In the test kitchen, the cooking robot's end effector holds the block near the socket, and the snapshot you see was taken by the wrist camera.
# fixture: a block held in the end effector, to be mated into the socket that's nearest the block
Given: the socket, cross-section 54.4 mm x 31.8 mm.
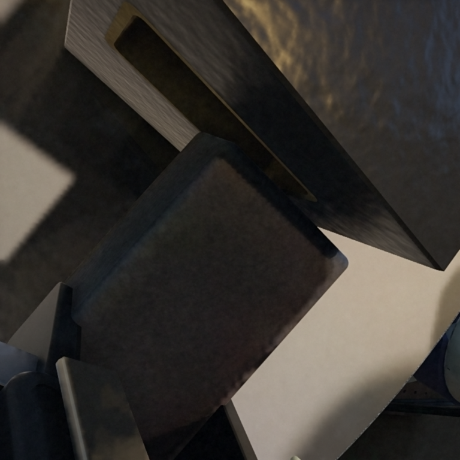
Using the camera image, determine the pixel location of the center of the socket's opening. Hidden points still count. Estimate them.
[210, 119]
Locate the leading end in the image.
[277, 194]
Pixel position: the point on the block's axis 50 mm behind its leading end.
[157, 329]
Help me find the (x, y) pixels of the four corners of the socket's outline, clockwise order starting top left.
[135, 11], [311, 196], [252, 181], [111, 45]
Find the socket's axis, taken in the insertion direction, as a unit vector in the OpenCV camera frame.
[0.61, -0.79, 0.08]
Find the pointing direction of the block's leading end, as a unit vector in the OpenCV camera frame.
[0.66, -0.75, -0.02]
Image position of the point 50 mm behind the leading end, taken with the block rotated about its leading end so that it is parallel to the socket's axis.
[164, 341]
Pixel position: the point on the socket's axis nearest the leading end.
[204, 126]
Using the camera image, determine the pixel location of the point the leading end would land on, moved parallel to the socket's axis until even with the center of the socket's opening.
[282, 188]
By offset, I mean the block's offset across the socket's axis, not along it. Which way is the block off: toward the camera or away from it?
Away from the camera, 8.6 mm.
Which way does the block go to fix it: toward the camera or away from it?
Toward the camera, 8.6 mm.
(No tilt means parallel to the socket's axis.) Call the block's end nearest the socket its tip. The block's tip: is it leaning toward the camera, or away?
toward
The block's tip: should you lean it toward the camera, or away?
away
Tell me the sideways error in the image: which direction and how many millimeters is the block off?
Right, 25.9 mm
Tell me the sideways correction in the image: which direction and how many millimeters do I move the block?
Left, 25.9 mm
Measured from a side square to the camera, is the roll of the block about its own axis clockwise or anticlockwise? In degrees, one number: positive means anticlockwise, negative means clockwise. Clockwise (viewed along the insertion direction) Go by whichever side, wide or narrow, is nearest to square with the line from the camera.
-29.1
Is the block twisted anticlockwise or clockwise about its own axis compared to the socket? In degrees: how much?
clockwise, 0.2 degrees
